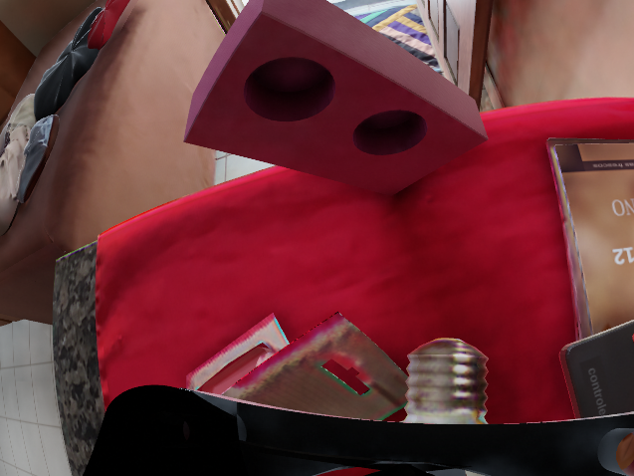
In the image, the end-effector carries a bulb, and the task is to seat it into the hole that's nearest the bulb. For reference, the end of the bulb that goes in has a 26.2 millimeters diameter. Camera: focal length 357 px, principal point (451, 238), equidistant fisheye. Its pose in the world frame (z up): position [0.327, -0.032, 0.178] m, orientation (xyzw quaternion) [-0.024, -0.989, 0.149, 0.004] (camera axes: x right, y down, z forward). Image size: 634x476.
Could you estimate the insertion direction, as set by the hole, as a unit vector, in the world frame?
[0.18, -0.98, 0.00]
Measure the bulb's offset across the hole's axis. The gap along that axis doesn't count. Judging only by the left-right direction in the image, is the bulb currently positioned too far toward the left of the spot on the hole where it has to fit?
No
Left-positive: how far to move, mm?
4.9 mm
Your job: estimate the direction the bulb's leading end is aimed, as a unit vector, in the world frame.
[-0.08, -0.99, -0.11]
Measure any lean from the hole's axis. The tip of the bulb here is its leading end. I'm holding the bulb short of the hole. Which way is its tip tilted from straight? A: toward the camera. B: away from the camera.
B
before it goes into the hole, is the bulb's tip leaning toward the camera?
no
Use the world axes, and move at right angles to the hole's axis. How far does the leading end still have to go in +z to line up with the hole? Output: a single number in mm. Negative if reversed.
0.2
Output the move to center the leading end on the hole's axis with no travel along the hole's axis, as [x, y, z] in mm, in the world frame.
[4.8, 0.9, 0.2]
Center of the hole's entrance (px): (390, 134)
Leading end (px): (448, 339)
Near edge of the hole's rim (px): (385, 111)
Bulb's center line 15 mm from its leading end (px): (446, 385)
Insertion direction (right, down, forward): [-0.23, -0.93, 0.29]
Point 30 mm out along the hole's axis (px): (403, 201)
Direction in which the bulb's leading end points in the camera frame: [0.03, -0.92, 0.39]
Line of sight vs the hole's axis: 55°
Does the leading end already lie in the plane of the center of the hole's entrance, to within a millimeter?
No
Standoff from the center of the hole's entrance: 80.8 mm
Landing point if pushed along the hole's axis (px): (402, 132)
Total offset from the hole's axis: 4.9 mm
